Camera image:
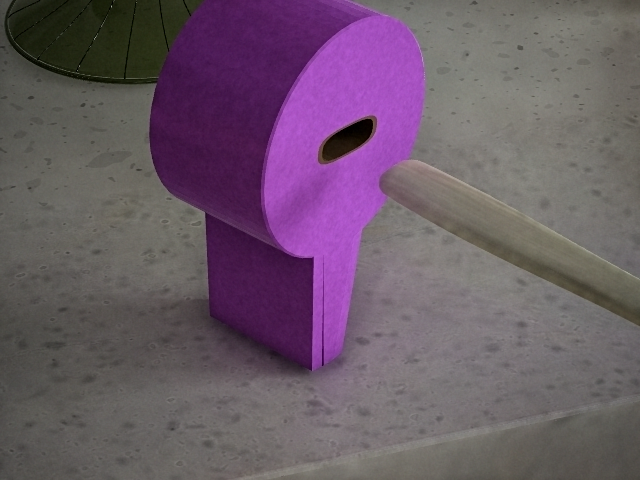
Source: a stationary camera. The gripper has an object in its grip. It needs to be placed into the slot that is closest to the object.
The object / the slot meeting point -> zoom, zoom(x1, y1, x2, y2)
zoom(280, 10, 630, 360)
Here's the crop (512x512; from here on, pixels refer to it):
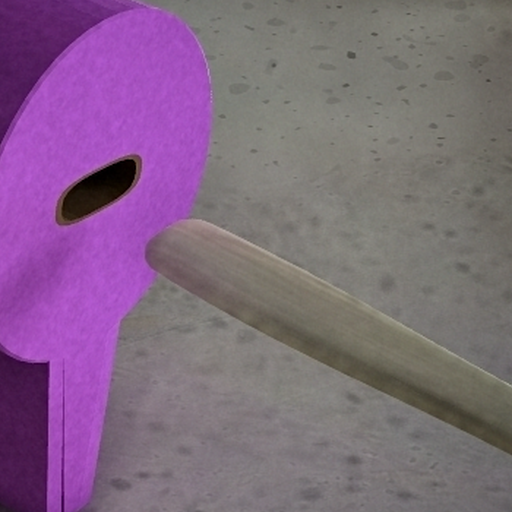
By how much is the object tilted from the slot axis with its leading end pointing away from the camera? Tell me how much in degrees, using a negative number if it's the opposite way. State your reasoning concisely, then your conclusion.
If it were straight, the object would be seen about 60° from end-on
It's seen about 64° from end-on
Its tail end leans 64 - 60 = 4° further from the camera, so its leading end points nearer to the camera
Answer: -4
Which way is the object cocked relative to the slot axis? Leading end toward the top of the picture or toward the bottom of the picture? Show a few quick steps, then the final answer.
Leading end at (162, 235)
50 mm back along its center line: (378, 353)
If it were straight, that would be at (378, 334)
The difference has a component of 17.0 px toward the bottom of the picture
At about 5.49 px/mm, that's 17.0 / 5.49 = 3.1 mm
Its tail end leans asin(3.1 / 50) = 4° that way, so its leading end points toward the top of the picture
Answer: Up
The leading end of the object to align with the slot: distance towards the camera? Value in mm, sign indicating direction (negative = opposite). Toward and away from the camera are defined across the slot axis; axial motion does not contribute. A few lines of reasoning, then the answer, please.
Leading end at (162, 235), slot at (99, 189)
Gap along the axis ≈ 15.1 mm
Pushed straight in, it lands at (100, 207)
Its miss has a component of 8.7 px further from the camera
Scale that way ≈ 2.72 px/mm
Offset = 8.7 / 2.72 = 3.2 mm
Answer: 3.2
